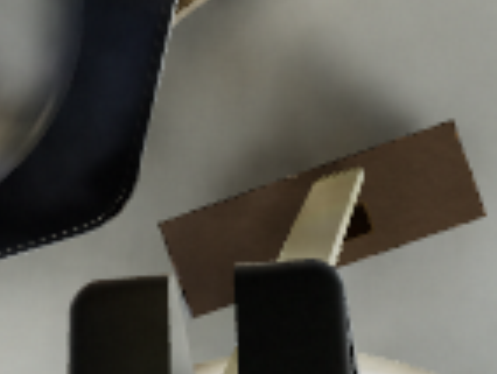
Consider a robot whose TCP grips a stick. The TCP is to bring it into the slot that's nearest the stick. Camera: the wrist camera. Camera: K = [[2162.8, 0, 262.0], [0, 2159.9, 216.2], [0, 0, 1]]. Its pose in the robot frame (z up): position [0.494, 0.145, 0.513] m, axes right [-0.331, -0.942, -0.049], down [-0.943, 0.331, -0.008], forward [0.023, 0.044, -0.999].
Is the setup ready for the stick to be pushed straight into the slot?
No. Tilt the stick's rear end 2° right and 10° up in the image, pivoting on its leading end. Turn it 2° counterclockwise, as seen from its rear end. Move the stick 6.9 mm down in the image. Then push it straight in.

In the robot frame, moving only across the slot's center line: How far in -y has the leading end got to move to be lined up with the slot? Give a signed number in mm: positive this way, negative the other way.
-2.9

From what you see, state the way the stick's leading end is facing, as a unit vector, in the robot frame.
[0.14, -0.10, -0.99]

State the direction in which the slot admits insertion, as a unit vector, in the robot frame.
[0.00, 0.00, -1.00]

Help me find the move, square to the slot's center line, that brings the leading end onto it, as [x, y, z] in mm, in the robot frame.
[-6.3, 2.9, 0.0]

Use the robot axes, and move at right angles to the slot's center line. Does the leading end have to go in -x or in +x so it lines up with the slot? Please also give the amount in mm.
-x, 6.3 mm

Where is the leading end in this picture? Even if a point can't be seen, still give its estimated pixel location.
(340, 176)

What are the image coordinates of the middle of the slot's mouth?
(335, 227)

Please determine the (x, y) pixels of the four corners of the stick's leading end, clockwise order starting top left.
(316, 178), (361, 165), (364, 174), (319, 188)

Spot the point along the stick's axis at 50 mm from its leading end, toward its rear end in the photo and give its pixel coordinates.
(315, 238)

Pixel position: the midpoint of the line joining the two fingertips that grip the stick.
(230, 348)

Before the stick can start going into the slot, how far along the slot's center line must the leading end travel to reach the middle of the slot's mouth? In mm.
Unclear from nearly end-on: probably 0 to 18 mm. A side view would settle it.

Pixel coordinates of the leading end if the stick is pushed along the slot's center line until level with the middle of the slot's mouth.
(340, 177)

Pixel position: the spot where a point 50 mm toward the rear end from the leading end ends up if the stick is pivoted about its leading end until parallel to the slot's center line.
(334, 165)

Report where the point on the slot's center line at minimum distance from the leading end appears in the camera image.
(335, 227)
